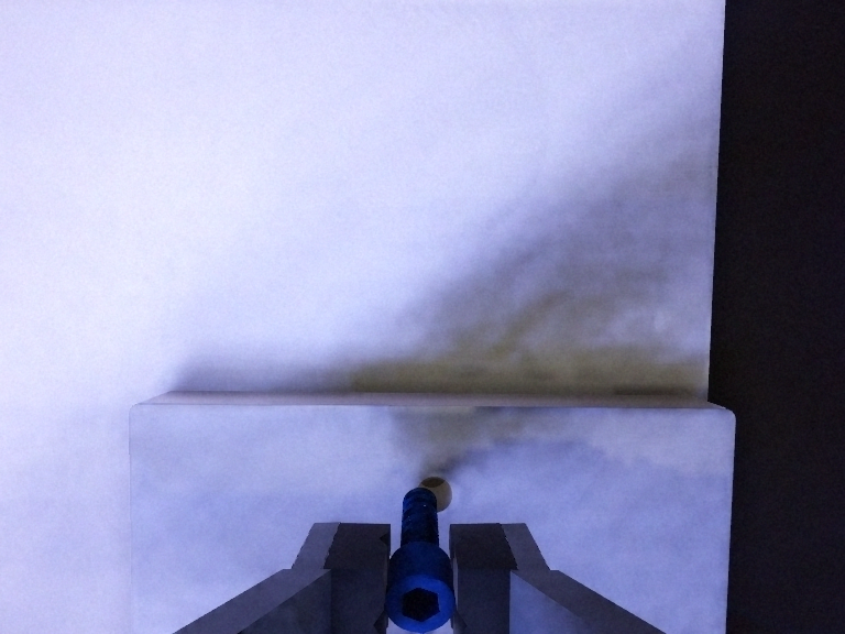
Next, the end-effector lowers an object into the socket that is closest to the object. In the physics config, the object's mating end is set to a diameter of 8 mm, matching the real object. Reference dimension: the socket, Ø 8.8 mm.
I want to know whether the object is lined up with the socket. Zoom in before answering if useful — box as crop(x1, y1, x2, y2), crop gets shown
crop(330, 444, 520, 634)
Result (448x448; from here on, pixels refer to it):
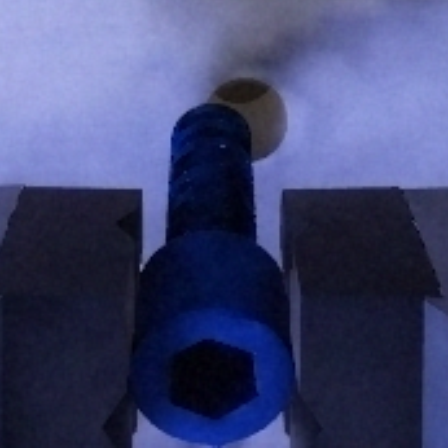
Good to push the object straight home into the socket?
Not yet. Swing the object's tail end 10 degrees towards the camera, pivoting on its leading end. Move the object 4 mm right and 1 mm away from the camera. Then guide it straight in.
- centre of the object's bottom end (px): (211, 134)
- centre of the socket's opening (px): (245, 120)
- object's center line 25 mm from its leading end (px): (211, 345)
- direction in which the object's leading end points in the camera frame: [-0.01, -0.22, 0.98]
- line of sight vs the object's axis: 36 degrees
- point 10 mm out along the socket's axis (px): (249, 170)
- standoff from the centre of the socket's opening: 4 mm
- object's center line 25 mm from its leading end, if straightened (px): (214, 293)
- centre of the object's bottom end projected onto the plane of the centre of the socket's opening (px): (210, 118)
